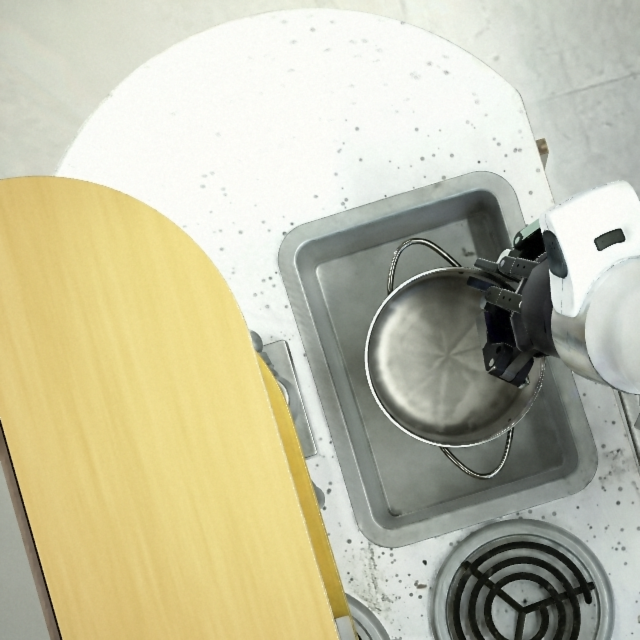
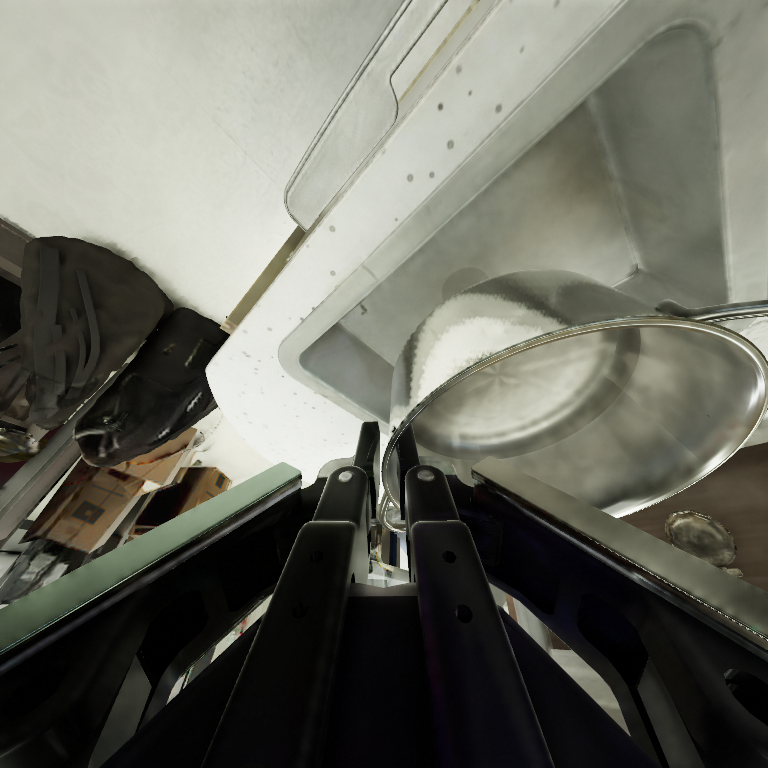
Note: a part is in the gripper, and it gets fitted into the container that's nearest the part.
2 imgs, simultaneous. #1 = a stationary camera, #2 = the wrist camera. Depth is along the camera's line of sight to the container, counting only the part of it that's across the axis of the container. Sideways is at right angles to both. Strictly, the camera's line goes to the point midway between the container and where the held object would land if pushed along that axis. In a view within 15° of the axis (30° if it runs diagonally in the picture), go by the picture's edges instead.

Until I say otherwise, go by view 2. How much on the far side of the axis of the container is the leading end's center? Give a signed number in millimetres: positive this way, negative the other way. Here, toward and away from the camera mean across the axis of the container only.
-8.8
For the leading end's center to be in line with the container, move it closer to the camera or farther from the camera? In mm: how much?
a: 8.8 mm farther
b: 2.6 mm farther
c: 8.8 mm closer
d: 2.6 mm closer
a
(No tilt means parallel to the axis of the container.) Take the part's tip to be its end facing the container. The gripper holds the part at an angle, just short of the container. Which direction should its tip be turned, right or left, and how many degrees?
Right, 6 degrees
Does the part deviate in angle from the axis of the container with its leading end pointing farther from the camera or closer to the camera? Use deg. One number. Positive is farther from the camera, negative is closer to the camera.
5
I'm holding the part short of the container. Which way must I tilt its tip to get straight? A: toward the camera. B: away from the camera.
A
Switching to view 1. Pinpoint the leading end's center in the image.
(447, 355)
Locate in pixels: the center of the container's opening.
(436, 357)
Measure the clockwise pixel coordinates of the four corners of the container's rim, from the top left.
(290, 246), (492, 183), (583, 470), (379, 533)
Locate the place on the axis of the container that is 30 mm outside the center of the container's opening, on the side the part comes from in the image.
(435, 354)
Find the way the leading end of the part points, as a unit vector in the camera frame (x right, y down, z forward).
[-0.03, -0.01, 1.00]
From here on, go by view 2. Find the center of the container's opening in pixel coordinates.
(486, 346)
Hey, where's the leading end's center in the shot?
(497, 373)
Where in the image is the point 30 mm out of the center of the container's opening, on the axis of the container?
(496, 379)
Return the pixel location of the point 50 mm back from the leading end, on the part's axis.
(535, 447)
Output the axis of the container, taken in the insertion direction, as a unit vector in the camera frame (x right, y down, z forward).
[0.05, -0.74, 0.67]
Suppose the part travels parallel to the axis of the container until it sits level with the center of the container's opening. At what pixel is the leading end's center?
(485, 336)
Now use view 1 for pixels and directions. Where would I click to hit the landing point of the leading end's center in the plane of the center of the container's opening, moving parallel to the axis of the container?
(448, 359)
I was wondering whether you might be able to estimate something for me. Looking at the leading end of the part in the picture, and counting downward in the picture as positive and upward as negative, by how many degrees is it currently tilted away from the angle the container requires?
-6°
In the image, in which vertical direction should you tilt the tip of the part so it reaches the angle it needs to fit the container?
Down
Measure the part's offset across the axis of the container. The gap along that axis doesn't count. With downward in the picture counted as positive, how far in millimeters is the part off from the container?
+1.4 mm
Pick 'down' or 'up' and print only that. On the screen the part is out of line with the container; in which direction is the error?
down
